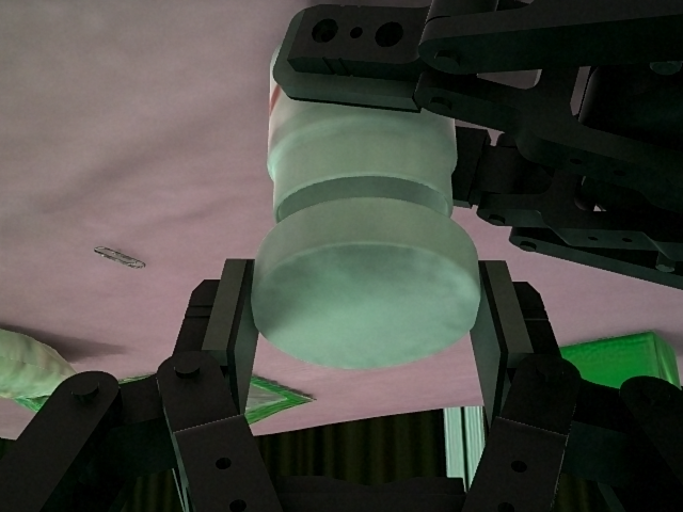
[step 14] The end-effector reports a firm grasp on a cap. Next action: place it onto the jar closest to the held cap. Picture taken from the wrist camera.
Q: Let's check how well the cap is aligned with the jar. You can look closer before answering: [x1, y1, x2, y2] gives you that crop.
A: [230, 80, 580, 430]
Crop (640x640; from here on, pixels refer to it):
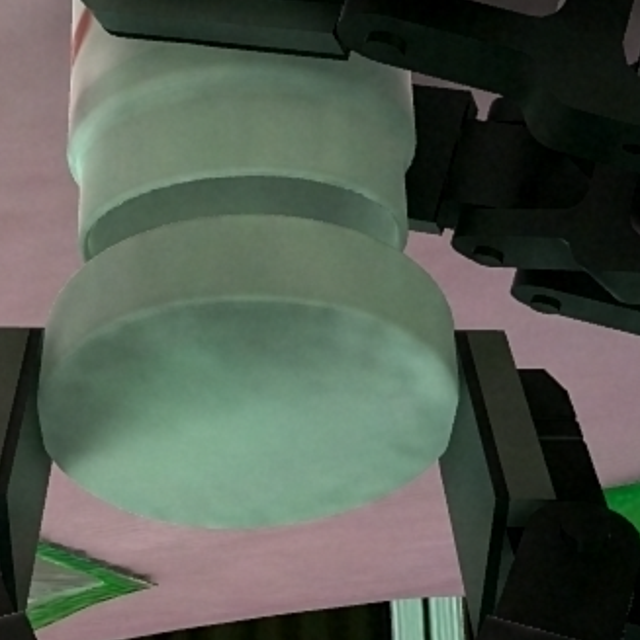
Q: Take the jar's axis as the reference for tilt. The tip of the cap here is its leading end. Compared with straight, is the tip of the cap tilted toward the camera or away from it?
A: The tip is tilted 15° away from the camera.
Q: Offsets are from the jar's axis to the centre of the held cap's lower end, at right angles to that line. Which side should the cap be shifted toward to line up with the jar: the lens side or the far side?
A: the far side
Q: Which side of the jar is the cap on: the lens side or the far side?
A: the lens side
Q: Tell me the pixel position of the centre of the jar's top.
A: [244, 249]
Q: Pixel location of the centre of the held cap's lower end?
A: [248, 343]
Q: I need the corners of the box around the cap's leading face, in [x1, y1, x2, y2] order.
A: [45, 209, 452, 450]
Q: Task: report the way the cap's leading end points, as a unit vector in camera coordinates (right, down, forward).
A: [0.00, -0.80, 0.60]
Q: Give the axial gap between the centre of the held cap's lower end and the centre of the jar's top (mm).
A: 14.9
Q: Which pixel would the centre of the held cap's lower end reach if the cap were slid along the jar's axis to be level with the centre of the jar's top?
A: [246, 242]
